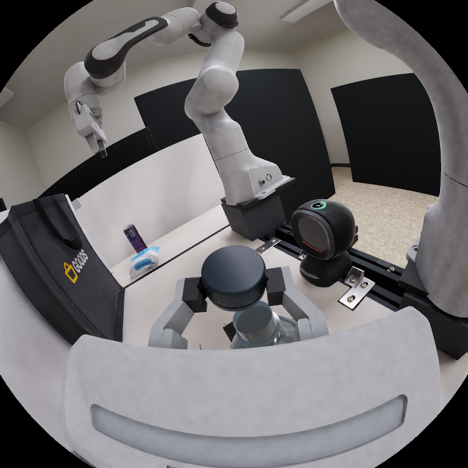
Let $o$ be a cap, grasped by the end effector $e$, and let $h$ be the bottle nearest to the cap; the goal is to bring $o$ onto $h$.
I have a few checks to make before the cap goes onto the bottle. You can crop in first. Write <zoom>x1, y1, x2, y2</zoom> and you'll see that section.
<zoom>180, 230, 320, 370</zoom>
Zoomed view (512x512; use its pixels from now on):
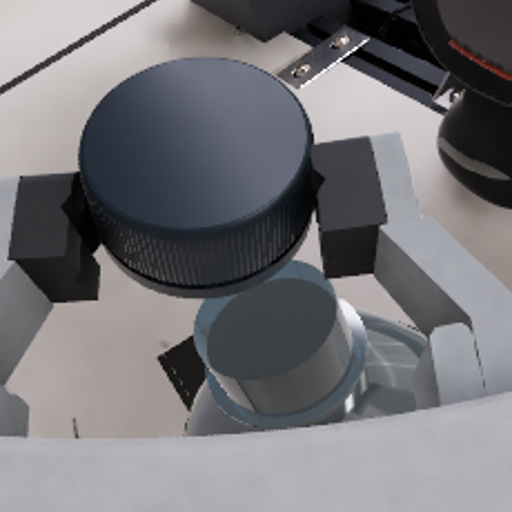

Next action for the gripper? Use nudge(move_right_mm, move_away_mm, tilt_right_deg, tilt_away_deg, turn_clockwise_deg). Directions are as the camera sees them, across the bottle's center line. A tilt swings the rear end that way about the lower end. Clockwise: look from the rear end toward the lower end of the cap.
nudge(0.0, 1.8, -11, 15, 0)
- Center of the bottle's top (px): (263,316)
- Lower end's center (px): (203,203)
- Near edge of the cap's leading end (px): (243,291)
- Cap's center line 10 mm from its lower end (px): (198,169)
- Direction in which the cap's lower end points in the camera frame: [0.09, 0.78, 0.62]
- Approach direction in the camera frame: [0.35, 0.83, 0.44]
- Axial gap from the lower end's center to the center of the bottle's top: 39 mm
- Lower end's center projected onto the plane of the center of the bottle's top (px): (266,321)
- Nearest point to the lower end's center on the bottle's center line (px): (200,197)
